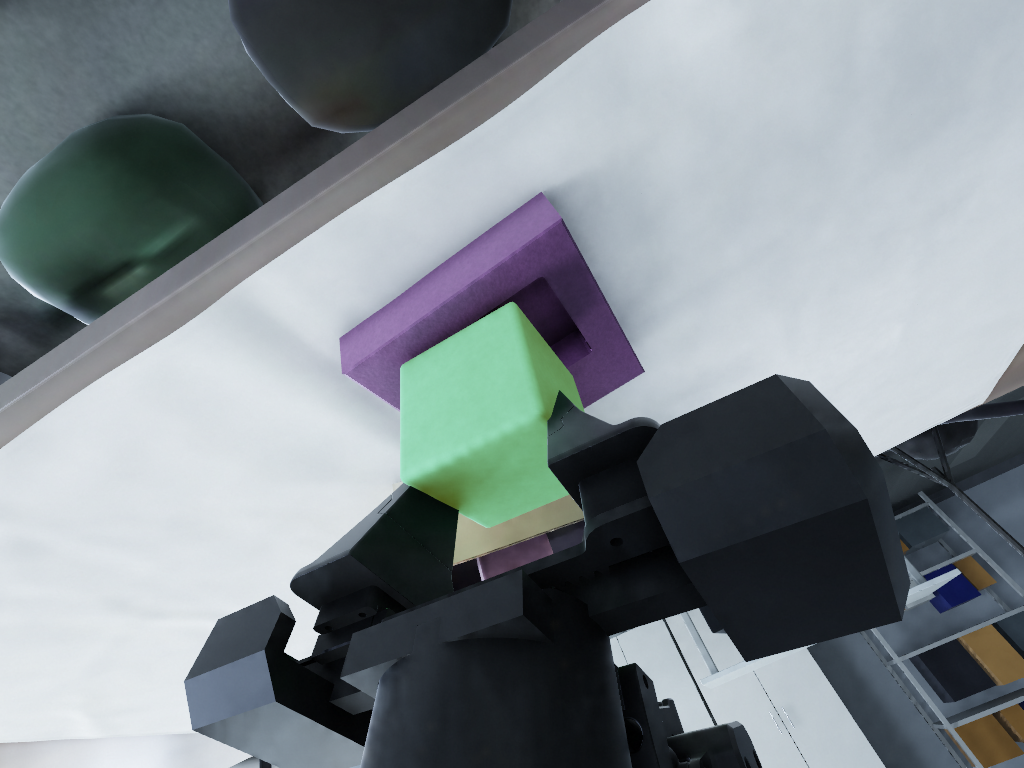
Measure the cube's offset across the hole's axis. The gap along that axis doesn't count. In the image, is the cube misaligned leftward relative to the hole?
Yes
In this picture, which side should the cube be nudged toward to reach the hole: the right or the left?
It should be nudged toward the right.
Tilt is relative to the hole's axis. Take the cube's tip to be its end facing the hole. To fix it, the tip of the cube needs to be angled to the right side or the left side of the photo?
It needs to be angled to the left side.
